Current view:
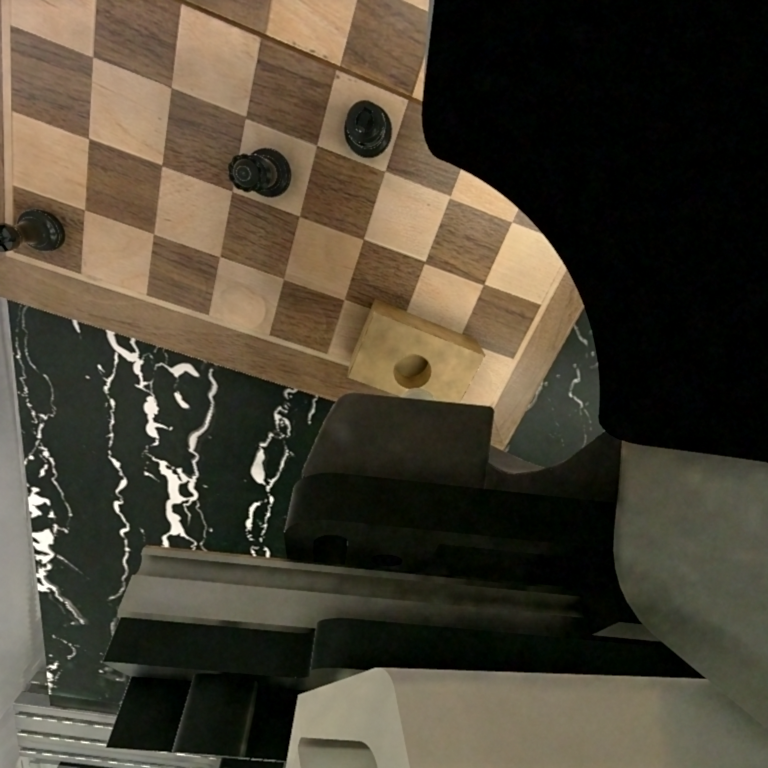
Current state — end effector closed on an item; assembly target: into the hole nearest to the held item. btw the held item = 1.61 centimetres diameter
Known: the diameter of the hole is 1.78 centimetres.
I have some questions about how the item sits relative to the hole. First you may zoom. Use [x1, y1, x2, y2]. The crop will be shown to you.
[370, 310, 500, 440]
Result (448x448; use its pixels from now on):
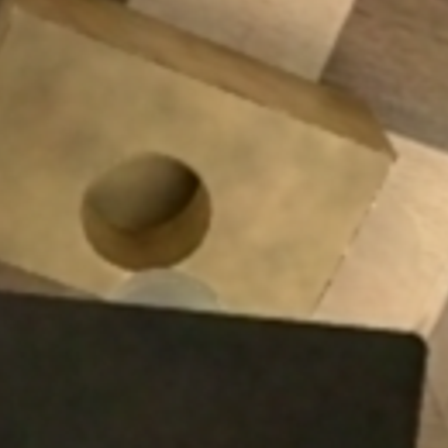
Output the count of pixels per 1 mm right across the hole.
7.4
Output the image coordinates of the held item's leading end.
(162, 331)
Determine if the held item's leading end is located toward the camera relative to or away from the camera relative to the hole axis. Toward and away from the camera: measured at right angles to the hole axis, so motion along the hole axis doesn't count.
Away
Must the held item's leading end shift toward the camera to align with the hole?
Yes
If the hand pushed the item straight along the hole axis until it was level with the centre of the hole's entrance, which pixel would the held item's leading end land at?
(145, 226)
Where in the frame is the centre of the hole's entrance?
(146, 213)
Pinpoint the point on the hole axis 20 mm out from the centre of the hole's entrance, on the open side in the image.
(156, 278)
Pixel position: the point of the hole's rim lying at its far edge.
(155, 272)
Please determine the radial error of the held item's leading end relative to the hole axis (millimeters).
1.8 mm
